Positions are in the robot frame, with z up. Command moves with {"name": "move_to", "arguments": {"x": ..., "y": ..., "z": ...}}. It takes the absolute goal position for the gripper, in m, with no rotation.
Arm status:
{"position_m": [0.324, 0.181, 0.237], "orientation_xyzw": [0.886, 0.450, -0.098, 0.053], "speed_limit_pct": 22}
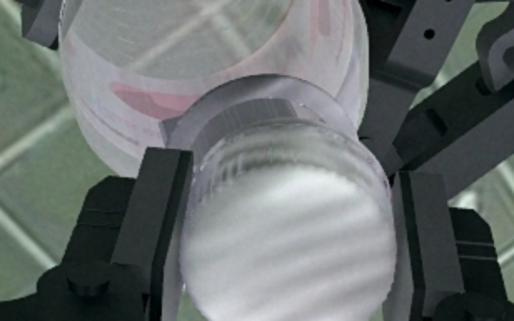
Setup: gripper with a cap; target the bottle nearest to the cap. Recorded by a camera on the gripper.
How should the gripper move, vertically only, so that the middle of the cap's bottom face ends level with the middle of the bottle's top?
{"name": "move_to", "arguments": {"x": 0.324, "y": 0.181, "z": 0.217}}
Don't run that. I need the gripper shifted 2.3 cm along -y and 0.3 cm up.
{"name": "move_to", "arguments": {"x": 0.324, "y": 0.158, "z": 0.240}}
